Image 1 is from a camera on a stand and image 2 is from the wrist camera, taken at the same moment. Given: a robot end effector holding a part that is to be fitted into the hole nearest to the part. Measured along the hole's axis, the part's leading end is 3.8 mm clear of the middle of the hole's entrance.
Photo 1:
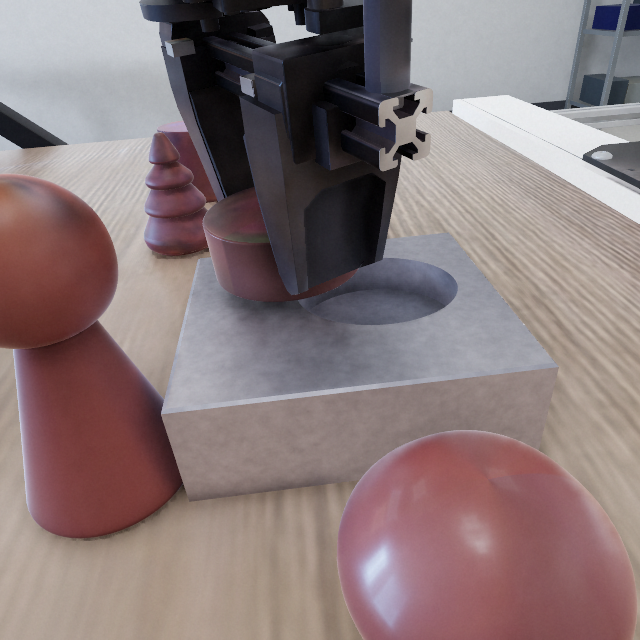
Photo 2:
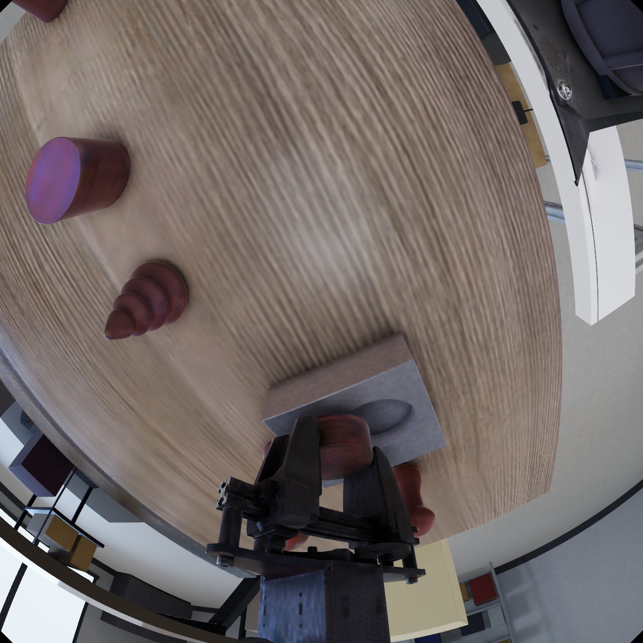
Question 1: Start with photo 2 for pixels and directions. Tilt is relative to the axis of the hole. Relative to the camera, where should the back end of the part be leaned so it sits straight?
Toward the camera
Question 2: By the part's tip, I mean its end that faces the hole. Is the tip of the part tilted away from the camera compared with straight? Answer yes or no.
no
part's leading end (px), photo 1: x=289, y=267
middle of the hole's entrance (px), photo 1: x=376, y=287
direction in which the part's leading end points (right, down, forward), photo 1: [0.10, 0.76, 0.64]
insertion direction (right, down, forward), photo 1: [0.07, 0.84, 0.54]
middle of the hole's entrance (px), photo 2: x=377, y=426
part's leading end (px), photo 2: x=329, y=434
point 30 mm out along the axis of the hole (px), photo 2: x=386, y=471
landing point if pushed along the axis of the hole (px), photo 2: x=329, y=429
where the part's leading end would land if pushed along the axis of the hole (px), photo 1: x=290, y=278
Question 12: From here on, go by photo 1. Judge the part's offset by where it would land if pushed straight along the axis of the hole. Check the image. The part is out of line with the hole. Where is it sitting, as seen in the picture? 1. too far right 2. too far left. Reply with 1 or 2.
2
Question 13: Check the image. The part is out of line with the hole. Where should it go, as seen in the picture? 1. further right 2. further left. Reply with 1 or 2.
1
